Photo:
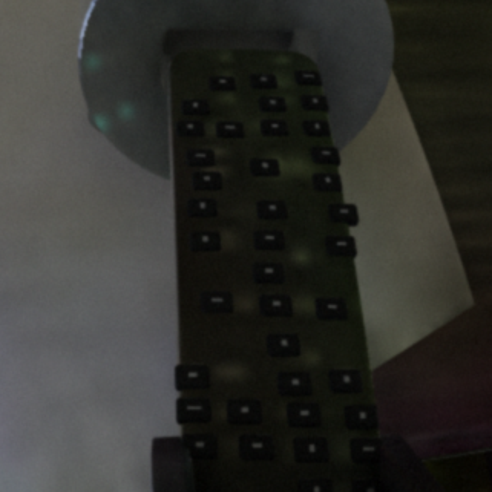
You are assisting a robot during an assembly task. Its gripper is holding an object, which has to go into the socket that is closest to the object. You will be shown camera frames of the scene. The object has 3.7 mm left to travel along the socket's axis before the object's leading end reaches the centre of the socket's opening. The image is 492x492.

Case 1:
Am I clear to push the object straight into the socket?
No. Tilt the object's back end 8° right and 14° closer to the camera, pivoting on its leading end. Then guide it straight in.
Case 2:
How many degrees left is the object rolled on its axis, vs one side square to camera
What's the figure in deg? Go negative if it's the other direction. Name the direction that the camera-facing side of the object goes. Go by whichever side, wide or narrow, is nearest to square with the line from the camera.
-10
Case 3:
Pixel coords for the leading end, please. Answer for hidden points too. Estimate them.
[240, 70]
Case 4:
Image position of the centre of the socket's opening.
[239, 64]
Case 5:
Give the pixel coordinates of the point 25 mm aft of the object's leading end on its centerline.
[247, 133]
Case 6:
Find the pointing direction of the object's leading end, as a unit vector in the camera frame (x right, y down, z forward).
[-0.01, -0.92, 0.38]
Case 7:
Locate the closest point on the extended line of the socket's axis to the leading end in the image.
[241, 69]
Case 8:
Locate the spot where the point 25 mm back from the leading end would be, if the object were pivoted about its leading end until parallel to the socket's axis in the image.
[254, 113]
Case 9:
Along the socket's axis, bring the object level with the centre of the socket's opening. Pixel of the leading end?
[238, 64]
